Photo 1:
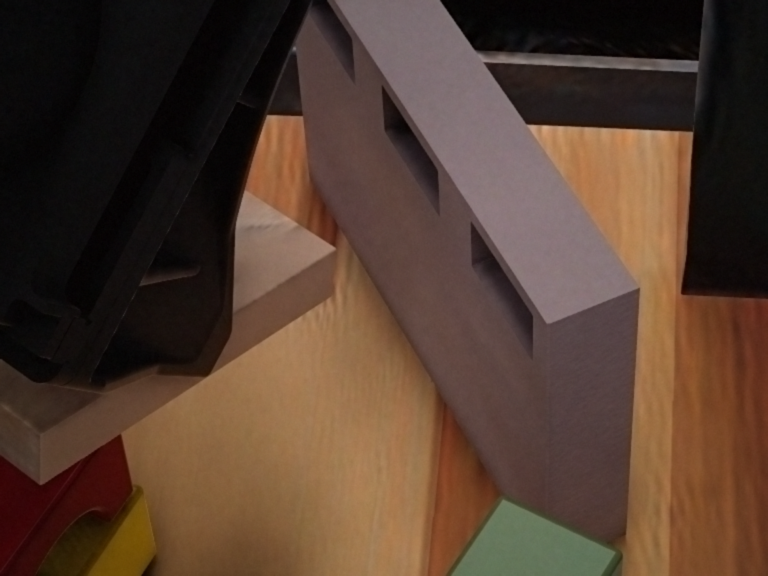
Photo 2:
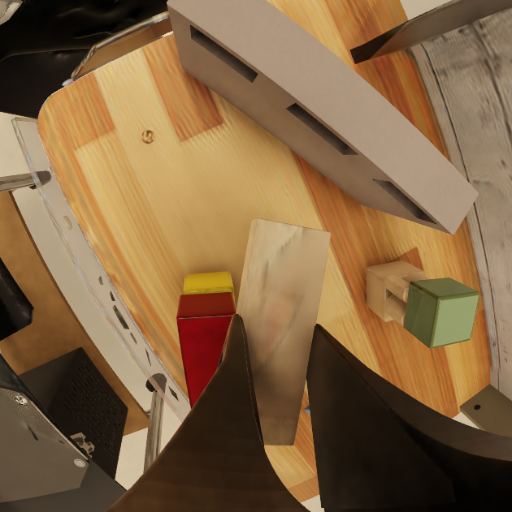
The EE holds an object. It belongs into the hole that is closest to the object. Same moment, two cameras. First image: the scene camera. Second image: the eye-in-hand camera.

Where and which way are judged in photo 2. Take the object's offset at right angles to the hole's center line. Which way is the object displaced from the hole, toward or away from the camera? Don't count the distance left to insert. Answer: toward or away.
away

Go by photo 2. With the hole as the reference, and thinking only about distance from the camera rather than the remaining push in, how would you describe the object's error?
Further from the camera than the target

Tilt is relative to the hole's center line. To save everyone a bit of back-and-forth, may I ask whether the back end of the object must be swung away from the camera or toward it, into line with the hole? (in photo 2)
Away

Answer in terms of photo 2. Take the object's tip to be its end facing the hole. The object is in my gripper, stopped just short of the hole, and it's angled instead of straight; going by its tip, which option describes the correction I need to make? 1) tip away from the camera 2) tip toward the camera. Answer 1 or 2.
2

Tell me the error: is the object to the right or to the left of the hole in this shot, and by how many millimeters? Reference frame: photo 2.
To the right, 12 millimeters

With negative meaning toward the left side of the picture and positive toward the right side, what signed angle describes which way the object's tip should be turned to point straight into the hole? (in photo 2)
+25°

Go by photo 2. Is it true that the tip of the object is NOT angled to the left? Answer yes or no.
no
